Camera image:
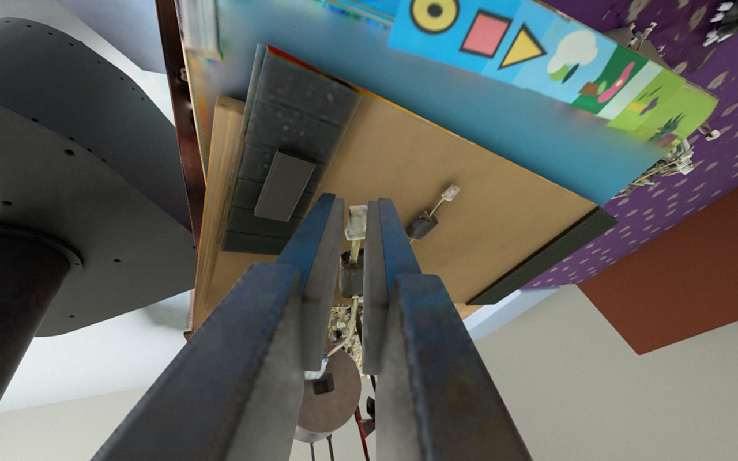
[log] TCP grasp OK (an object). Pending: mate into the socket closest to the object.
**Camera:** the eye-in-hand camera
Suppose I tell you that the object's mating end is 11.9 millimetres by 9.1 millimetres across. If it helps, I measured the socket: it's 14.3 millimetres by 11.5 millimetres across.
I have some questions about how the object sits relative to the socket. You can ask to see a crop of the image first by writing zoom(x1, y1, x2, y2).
zoom(280, 320, 380, 420)
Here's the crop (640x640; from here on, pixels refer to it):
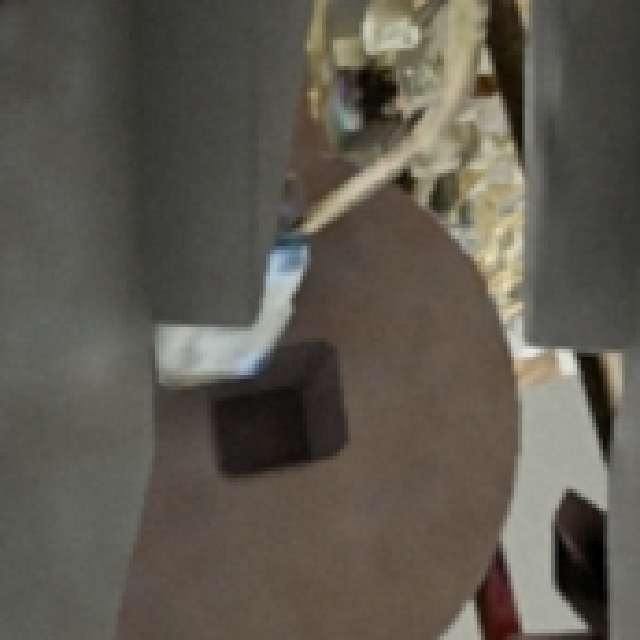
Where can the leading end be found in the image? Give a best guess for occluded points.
(209, 338)
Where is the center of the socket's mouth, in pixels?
(277, 406)
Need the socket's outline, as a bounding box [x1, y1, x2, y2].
[204, 336, 351, 482]
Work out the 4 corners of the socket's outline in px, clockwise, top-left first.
(204, 359), (335, 336), (351, 454), (216, 482)
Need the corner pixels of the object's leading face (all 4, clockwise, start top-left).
(150, 305), (256, 285), (269, 371), (159, 394)
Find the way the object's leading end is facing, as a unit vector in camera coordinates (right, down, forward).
[-0.27, 0.74, 0.61]
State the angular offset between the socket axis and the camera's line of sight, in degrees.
18°
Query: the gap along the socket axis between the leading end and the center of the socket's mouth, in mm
0.6 mm
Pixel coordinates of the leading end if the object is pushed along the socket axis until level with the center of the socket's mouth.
(208, 340)
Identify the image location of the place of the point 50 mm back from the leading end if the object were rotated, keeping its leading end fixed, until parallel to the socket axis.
(309, 160)
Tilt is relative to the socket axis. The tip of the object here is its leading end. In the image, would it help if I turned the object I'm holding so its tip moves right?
No
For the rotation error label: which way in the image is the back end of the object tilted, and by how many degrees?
Left, 3°
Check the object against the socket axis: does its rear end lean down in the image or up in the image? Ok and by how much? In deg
up, 5°
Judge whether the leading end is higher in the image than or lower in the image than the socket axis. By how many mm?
higher, 5.7 mm
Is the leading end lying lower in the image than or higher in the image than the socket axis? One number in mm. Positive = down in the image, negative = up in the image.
-5.7
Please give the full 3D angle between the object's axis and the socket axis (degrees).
6°
